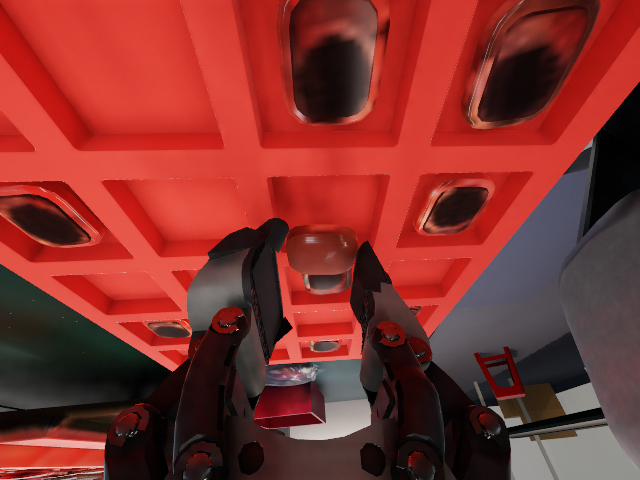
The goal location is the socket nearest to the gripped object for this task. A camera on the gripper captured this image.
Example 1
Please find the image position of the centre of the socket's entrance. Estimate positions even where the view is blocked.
[328, 219]

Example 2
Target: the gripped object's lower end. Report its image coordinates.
[321, 243]

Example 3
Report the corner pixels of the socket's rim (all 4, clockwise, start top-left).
[266, 177], [393, 172], [373, 249], [280, 254]

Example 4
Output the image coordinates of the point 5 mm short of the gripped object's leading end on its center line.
[321, 252]

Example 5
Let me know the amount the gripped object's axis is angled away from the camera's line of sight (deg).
60 degrees

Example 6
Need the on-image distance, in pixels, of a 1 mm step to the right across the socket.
2.1

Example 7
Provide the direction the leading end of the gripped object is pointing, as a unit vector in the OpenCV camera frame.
[0.00, -0.86, 0.51]

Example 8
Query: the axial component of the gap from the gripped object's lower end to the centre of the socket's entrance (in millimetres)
7.6 mm

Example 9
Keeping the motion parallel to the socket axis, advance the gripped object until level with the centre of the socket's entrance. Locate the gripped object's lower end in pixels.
[320, 231]

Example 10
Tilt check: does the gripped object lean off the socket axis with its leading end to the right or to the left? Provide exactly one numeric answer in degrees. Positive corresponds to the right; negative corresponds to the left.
5

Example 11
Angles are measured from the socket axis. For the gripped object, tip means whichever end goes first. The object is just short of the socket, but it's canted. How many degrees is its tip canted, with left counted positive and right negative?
-5°

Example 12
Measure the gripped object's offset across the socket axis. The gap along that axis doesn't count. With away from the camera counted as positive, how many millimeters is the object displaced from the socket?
8.6 mm

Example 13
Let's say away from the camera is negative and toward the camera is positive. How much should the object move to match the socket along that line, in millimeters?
+8.6 mm

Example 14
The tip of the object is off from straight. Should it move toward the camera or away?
away

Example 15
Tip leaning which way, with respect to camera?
Toward the camera.

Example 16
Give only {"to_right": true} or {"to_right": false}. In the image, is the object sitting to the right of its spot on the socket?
{"to_right": false}

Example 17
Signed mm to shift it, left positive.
-4.9 mm

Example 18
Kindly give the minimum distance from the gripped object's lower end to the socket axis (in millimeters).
9.9 mm
